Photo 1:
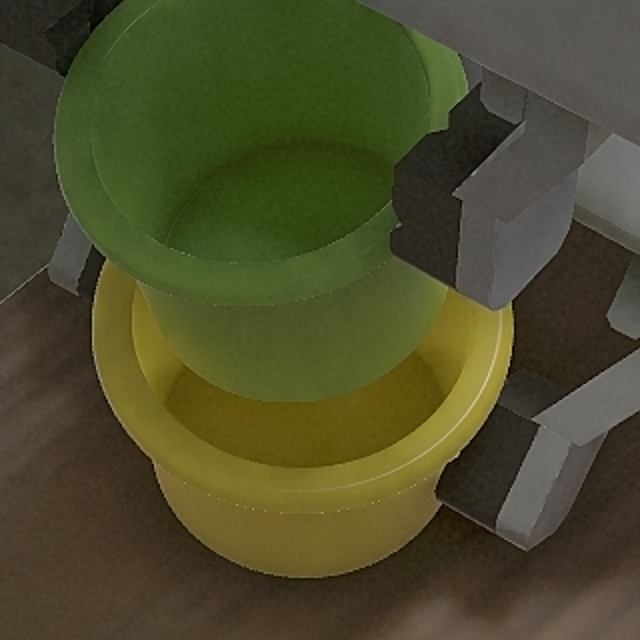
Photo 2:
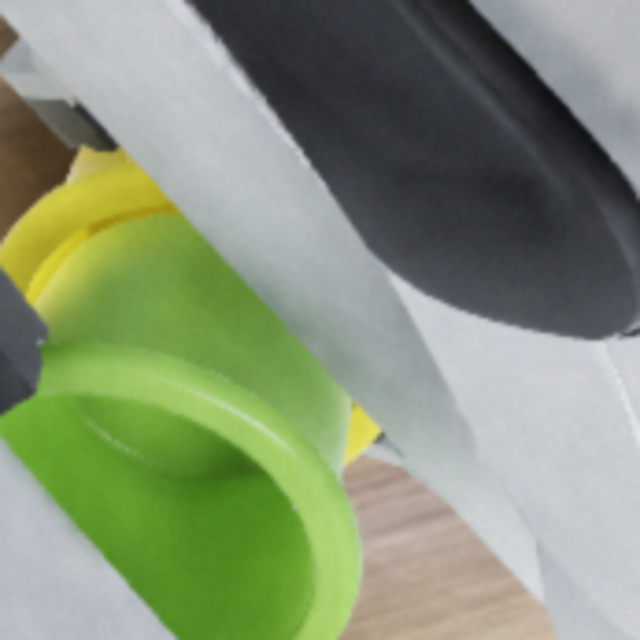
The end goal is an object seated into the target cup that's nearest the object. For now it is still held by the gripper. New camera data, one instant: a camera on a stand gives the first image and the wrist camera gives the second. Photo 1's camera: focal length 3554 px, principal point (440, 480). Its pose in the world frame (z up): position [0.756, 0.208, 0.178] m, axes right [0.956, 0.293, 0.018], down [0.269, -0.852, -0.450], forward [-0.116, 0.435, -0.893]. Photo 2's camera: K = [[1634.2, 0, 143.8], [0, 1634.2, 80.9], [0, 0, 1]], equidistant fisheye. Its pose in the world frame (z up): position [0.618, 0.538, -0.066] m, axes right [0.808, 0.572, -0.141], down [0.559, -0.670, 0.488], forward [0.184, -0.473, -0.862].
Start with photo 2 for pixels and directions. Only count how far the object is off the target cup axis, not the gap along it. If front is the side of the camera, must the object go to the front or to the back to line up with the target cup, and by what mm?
To the back, 4.0 mm.

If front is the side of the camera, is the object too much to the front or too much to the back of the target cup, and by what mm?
Too much to the front, 4.0 mm.

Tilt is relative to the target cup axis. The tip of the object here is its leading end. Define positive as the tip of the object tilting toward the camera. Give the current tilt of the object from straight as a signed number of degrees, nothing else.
-2

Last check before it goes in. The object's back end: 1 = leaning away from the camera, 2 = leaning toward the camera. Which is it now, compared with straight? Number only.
2

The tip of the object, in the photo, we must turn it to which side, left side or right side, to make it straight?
left
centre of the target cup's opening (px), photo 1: (302, 314)
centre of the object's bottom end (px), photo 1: (300, 270)
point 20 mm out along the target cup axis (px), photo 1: (299, 236)
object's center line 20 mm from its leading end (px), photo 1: (278, 189)
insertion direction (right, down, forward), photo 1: [-0.02, 0.45, 0.89]
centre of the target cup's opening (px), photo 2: (192, 352)
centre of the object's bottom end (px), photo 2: (196, 350)
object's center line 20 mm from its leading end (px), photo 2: (157, 451)
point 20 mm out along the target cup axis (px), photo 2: (172, 458)
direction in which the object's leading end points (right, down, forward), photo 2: [0.25, -0.44, 0.87]
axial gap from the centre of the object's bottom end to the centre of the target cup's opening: 4.4 mm
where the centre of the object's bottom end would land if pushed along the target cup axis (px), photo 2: (201, 329)
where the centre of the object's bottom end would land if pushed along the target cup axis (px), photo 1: (300, 287)
